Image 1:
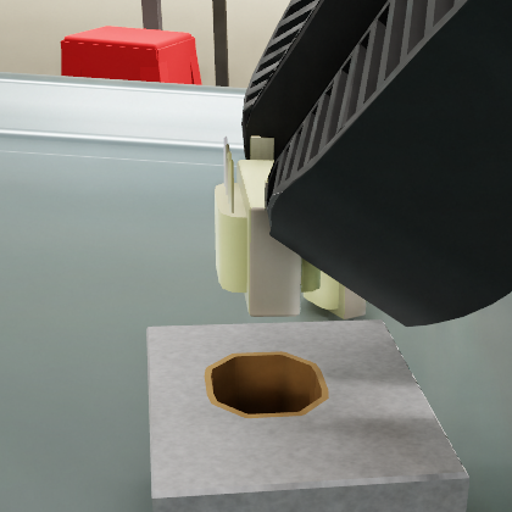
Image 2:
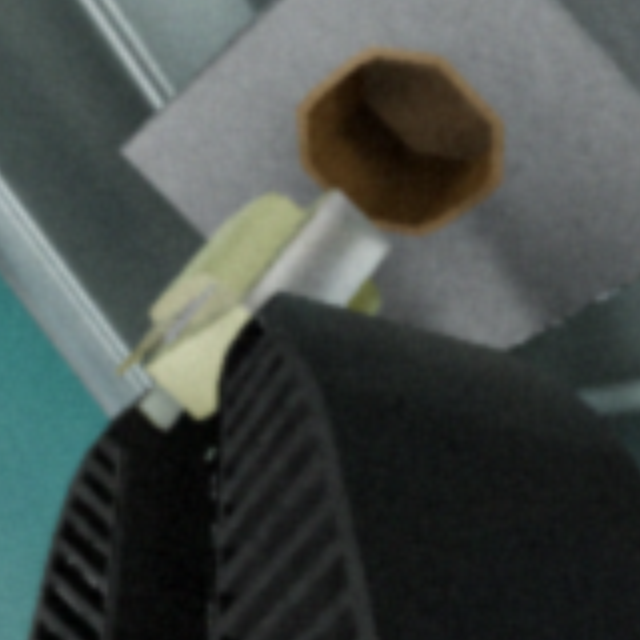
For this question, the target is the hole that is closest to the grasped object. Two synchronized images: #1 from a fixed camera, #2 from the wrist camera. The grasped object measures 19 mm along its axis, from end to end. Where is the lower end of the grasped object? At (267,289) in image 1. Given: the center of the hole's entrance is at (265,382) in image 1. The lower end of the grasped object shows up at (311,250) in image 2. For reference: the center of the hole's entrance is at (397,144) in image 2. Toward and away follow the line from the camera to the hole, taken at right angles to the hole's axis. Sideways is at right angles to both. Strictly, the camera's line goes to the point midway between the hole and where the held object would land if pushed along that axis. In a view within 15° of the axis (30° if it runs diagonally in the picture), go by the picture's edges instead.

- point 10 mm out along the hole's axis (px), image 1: (264,317)
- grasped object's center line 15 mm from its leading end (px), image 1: (269,178)
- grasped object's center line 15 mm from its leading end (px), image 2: (213,371)
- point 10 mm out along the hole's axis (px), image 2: (345,209)
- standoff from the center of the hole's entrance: 14.6 mm
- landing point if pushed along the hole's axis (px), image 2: (388,154)
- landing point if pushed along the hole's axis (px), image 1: (268,387)
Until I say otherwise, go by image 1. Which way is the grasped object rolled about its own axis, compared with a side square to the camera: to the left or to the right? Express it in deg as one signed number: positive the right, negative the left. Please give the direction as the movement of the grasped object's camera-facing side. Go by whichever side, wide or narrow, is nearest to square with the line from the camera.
6.7
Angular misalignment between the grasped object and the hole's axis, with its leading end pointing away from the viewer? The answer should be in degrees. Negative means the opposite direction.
4.8
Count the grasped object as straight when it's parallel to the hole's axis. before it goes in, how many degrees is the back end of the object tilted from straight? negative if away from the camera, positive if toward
+4.8°
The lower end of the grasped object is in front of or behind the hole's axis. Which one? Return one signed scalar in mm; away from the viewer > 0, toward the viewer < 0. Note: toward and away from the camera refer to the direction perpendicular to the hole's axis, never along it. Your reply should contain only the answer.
-1.5
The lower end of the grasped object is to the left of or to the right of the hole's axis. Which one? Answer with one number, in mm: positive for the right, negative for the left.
0.4
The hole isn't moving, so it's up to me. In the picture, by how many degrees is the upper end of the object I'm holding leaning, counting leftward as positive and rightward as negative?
-1.6°
